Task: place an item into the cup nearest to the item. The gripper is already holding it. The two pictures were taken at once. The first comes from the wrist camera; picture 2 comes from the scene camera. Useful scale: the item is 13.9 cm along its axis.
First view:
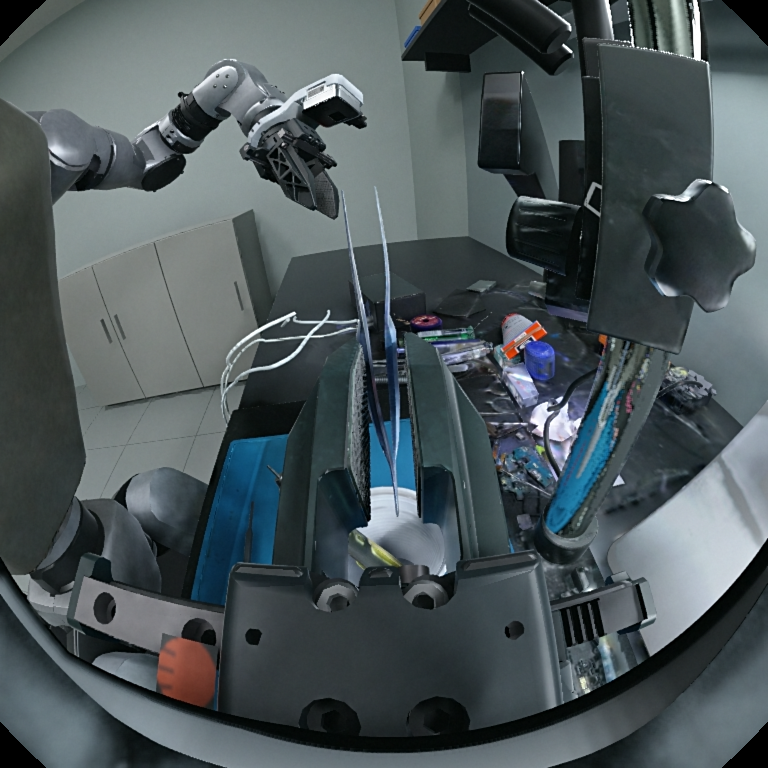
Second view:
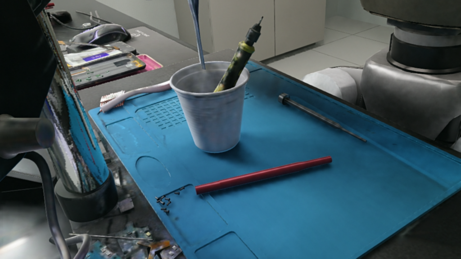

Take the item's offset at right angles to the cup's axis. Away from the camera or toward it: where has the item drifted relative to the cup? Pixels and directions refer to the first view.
Away from it
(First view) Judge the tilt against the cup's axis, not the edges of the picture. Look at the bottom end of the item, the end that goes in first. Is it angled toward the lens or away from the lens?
away
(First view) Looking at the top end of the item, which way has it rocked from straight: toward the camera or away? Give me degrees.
Toward the camera, 4°
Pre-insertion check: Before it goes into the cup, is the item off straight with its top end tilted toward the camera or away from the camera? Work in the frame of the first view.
Its top end is tilted 4° toward the camera.
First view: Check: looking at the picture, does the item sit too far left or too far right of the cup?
Too far right
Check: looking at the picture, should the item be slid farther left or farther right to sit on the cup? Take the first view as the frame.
Farther left
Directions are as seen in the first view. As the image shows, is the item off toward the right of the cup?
Yes
